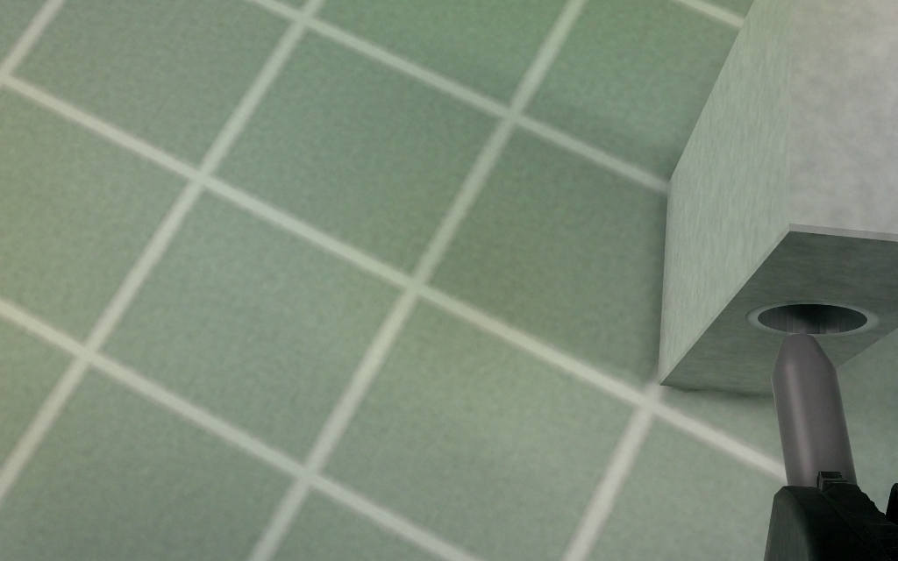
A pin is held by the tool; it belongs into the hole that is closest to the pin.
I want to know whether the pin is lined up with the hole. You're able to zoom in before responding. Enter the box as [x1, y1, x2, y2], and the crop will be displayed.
[620, 250, 870, 500]
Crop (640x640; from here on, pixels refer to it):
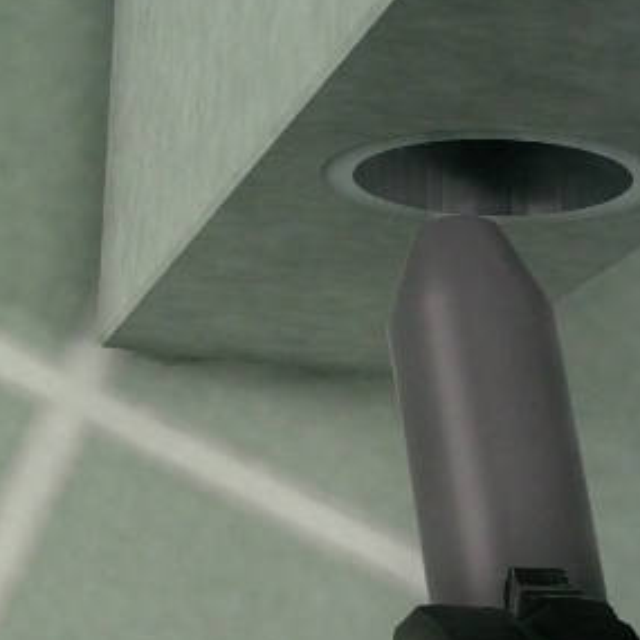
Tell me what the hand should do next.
Tilt the pin's rear end 9 degrees left and 5 degrees to the far side, pivoting on its leading end. Shift the pin 4 mm to the far side. Then push it straight in.
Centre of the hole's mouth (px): [490, 179]
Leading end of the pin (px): [454, 227]
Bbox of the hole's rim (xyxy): [352, 138, 633, 216]
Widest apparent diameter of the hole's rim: 281 px
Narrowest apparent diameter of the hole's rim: 77 px
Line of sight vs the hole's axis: 73 degrees
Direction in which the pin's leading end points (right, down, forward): [-0.01, -0.90, 0.43]
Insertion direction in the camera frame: [0.11, -0.95, 0.30]
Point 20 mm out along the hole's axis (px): [487, 565]
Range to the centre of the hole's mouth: 14.5 cm
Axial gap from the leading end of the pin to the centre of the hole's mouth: 4 mm
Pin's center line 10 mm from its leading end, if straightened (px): [452, 422]
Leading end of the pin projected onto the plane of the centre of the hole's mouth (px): [455, 158]
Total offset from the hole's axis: 4 mm
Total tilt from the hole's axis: 10 degrees
